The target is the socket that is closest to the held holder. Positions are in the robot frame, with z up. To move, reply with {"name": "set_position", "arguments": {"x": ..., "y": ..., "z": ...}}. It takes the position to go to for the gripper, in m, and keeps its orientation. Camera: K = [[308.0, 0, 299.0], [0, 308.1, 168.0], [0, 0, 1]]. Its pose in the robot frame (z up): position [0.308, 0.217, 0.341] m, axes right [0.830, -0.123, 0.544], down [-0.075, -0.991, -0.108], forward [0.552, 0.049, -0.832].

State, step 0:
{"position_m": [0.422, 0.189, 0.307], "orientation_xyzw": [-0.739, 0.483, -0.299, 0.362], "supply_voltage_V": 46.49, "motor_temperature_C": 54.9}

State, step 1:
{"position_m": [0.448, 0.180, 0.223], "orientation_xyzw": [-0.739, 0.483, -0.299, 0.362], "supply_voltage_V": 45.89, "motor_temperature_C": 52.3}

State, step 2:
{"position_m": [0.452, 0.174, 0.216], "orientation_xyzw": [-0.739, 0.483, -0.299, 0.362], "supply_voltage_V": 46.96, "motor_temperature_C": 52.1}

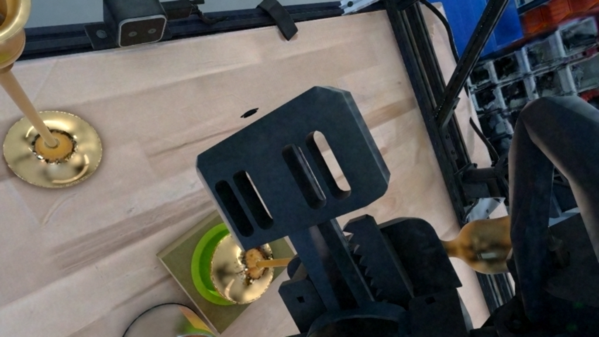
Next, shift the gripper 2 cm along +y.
{"name": "set_position", "arguments": {"x": 0.452, "y": 0.194, "z": 0.216}}
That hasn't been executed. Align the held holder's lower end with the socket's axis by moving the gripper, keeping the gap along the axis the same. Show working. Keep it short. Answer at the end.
Now at [0.452, 0.174, 0.216]
Move by [-0.001, 0.001, 0.000]
x: 0.452 - 0.001 = 0.451
y: 0.174 + 0.001 = 0.175
z: 0.216 + 0.000 = 0.216
=> {"name": "set_position", "arguments": {"x": 0.451, "y": 0.175, "z": 0.216}}
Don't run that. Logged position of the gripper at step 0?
[0.422, 0.189, 0.307]
